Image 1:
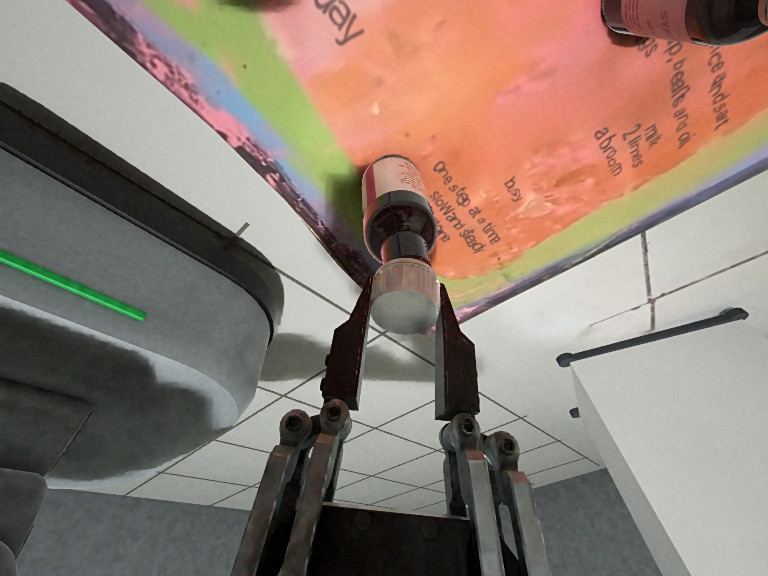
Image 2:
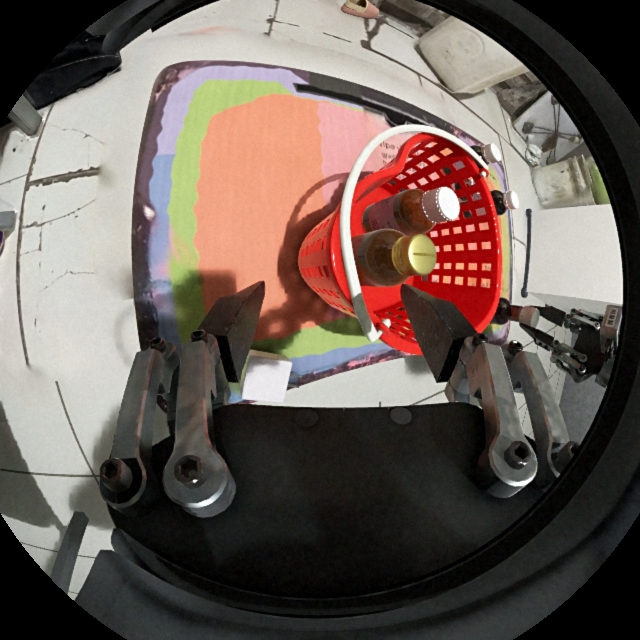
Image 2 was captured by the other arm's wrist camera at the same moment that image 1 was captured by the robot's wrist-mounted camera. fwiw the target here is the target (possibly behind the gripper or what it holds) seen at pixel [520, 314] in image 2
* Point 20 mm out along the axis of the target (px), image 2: [532, 316]

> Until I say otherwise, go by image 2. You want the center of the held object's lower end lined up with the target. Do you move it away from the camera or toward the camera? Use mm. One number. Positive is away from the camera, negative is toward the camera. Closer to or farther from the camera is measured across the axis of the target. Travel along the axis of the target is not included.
0.9
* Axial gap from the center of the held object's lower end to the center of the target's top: 5.9 mm

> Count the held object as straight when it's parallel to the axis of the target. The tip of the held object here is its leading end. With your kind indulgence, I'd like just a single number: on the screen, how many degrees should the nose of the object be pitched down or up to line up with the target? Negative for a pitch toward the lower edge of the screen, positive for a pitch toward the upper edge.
-8°
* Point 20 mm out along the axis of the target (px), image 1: [413, 302]
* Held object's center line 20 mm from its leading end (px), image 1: [404, 312]
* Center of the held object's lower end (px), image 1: [405, 282]
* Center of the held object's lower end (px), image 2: [523, 315]
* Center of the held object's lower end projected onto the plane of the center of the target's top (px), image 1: [404, 274]
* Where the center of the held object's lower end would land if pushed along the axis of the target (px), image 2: [520, 315]
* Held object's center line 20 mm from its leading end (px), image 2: [534, 319]
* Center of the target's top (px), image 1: [408, 273]
